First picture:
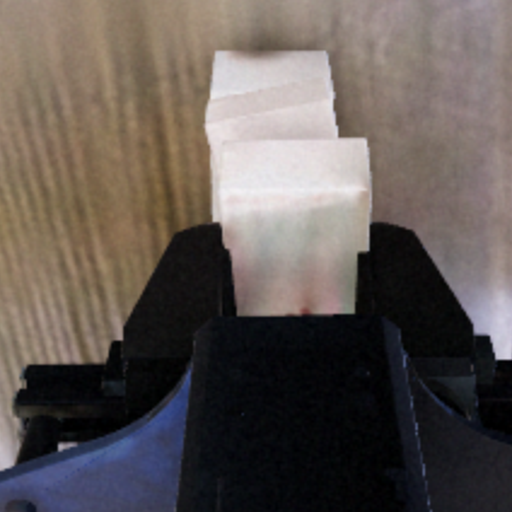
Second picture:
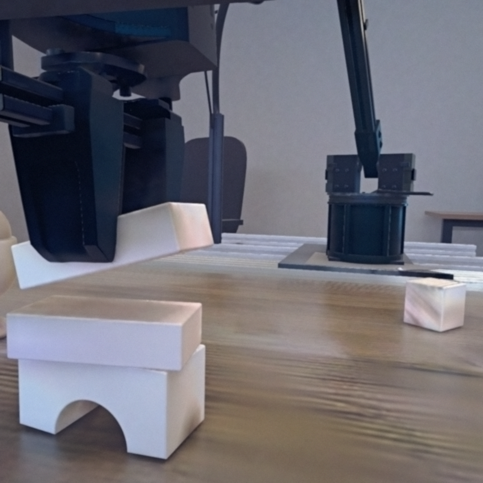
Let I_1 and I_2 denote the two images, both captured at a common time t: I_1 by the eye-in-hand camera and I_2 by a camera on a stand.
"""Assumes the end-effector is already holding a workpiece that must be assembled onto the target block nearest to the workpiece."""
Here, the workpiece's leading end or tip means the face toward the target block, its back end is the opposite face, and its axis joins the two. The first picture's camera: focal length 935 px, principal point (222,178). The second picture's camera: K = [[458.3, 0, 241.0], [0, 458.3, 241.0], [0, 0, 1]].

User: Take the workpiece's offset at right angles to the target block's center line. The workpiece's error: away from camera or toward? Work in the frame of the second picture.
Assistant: Toward the camera.
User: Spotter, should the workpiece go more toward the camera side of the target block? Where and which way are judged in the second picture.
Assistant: No
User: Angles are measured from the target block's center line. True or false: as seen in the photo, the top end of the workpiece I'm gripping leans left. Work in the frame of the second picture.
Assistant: True
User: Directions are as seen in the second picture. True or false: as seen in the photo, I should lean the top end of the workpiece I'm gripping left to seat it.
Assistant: False
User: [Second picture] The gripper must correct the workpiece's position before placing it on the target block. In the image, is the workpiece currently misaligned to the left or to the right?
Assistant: To the right
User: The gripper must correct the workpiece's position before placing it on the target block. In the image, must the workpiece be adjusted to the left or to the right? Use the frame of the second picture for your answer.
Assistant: To the left
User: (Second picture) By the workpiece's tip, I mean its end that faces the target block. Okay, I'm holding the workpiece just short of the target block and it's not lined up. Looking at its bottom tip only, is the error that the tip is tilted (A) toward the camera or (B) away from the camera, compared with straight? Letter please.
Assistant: A
